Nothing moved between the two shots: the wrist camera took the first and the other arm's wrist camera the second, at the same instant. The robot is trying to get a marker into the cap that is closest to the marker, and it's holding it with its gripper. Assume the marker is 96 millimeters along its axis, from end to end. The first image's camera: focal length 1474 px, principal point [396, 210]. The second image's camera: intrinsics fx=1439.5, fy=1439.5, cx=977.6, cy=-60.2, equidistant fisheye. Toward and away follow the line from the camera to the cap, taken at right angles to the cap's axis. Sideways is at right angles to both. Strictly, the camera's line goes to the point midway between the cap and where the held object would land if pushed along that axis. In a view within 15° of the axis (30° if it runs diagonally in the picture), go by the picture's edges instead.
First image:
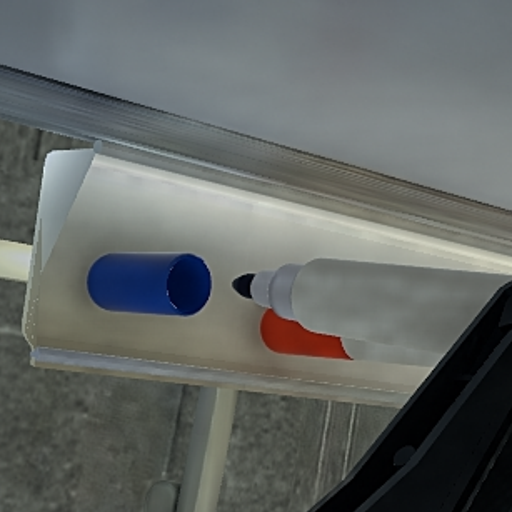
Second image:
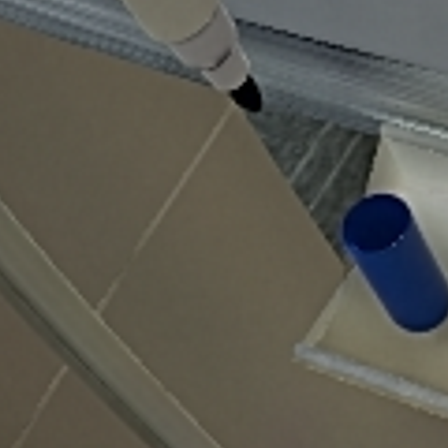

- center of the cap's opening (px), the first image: [188, 284]
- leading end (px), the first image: [235, 284]
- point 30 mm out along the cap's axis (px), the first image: [313, 293]
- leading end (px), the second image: [258, 109]
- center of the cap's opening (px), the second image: [375, 223]
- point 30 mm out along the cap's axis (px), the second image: [297, 90]
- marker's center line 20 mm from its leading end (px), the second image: [184, 10]
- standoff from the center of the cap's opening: 23 mm
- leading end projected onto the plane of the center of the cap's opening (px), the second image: [319, 207]
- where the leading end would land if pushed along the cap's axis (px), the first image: [142, 277]
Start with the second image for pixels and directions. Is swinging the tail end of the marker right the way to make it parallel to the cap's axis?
yes
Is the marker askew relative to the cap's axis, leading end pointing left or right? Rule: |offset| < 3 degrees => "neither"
right
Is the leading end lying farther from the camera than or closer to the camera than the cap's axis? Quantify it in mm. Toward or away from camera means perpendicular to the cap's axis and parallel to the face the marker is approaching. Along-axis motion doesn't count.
farther, 8 mm
